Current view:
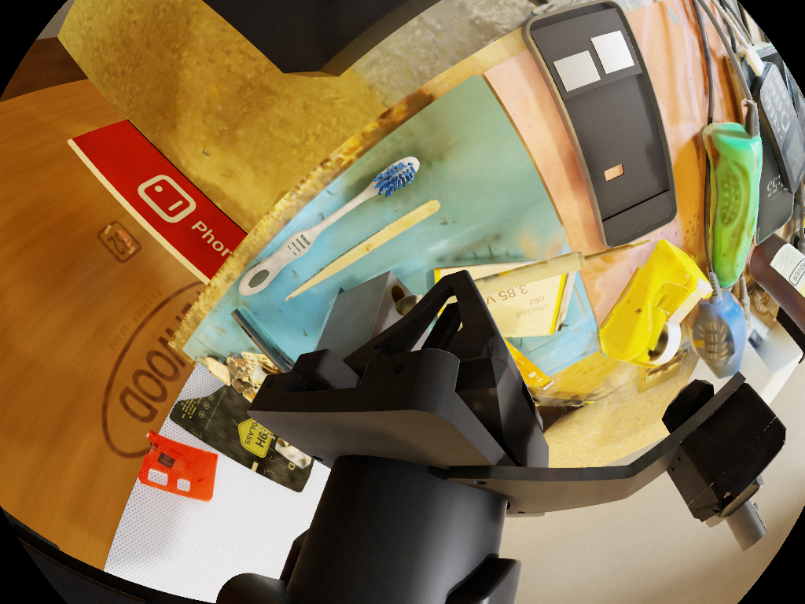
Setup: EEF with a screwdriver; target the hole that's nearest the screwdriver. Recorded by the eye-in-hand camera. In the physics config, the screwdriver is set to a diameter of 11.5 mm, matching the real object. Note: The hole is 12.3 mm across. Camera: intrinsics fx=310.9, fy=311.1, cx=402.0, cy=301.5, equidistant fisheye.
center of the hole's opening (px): [398, 295]
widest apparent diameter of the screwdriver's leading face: 17 px
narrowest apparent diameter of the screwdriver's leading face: 10 px
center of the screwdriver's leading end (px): [400, 308]
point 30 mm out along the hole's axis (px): [443, 278]

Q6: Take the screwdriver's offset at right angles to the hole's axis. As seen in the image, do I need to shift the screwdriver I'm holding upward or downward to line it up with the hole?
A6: upward

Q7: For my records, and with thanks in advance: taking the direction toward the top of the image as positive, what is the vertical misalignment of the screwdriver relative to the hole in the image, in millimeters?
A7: -7 mm

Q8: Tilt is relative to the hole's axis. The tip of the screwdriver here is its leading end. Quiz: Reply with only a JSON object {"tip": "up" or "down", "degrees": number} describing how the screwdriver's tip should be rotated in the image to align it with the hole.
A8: {"tip": "down", "degrees": 4}
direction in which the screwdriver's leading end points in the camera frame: [-0.80, 0.22, 0.56]

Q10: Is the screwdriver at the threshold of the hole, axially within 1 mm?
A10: yes
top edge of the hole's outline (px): [394, 285]

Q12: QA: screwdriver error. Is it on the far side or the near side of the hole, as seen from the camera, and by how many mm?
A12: Near side, 4 mm

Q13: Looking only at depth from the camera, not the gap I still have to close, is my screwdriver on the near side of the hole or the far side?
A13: It's on the near side.
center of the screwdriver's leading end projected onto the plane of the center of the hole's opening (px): [399, 308]
